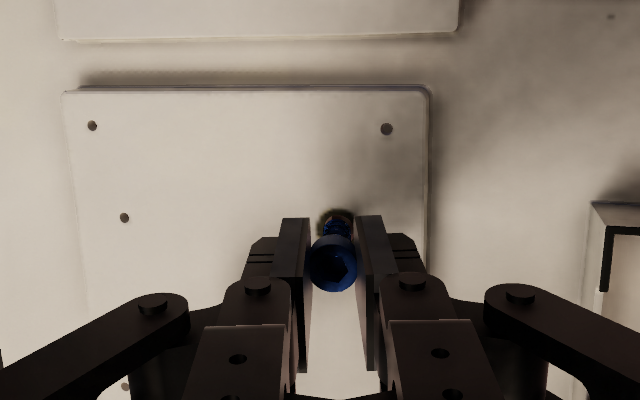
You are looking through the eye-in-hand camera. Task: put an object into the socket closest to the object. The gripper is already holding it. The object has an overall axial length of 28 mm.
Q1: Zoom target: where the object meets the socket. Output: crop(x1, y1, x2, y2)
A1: crop(290, 180, 390, 280)
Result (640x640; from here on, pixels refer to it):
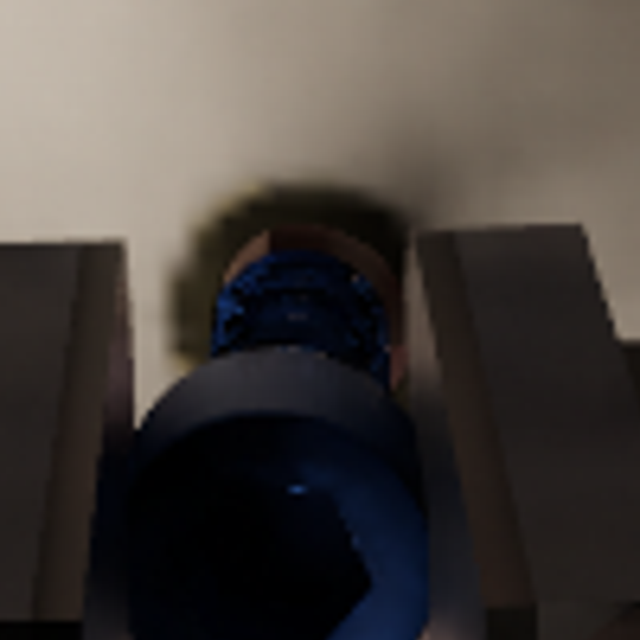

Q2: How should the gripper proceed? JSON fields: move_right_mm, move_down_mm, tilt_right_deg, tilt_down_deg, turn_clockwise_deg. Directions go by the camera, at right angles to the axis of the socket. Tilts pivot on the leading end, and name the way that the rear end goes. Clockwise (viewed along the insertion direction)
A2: {"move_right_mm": 0.3, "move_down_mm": 0.1, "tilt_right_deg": -11, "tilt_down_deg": 0, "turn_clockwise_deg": 0}

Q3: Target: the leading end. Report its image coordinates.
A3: [300, 330]

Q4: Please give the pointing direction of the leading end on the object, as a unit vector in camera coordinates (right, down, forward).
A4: [0.06, -0.27, 0.96]

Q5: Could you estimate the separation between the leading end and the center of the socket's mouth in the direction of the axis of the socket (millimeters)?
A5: 1.0

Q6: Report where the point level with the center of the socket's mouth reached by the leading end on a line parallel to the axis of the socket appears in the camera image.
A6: [306, 322]
